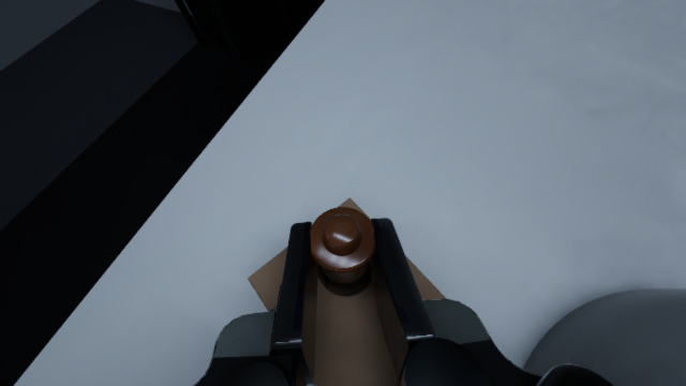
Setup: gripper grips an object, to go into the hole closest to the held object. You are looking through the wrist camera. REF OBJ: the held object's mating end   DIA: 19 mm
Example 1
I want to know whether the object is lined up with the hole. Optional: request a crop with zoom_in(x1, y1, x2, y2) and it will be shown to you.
zoom_in(280, 200, 400, 320)
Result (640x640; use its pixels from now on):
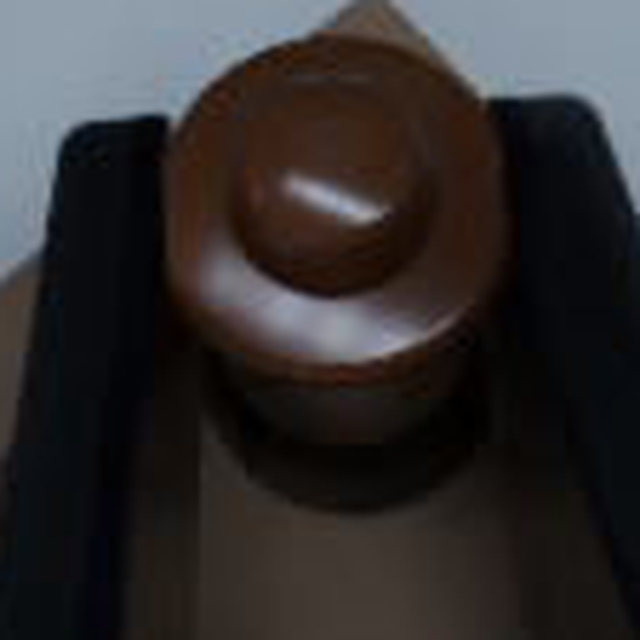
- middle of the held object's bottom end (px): (345, 317)
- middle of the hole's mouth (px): (352, 351)
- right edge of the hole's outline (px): (506, 349)
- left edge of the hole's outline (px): (199, 353)
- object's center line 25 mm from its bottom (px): (331, 189)
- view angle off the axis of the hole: 11°
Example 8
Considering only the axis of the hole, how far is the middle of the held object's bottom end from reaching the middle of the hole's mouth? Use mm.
Unclear from nearly end-on: about 0 to 9 mm. A look from the side would settle it.
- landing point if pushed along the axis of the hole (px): (346, 322)
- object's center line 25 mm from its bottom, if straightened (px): (318, 214)
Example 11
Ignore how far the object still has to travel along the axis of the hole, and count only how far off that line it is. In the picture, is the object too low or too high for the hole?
It's too high in the picture.
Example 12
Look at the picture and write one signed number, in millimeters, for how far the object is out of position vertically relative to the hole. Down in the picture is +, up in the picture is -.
-1.9 mm
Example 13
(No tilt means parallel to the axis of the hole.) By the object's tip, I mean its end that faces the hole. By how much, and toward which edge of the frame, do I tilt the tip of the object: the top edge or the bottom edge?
3° toward the top edge
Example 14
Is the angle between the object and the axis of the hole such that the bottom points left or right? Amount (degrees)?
left, 2°
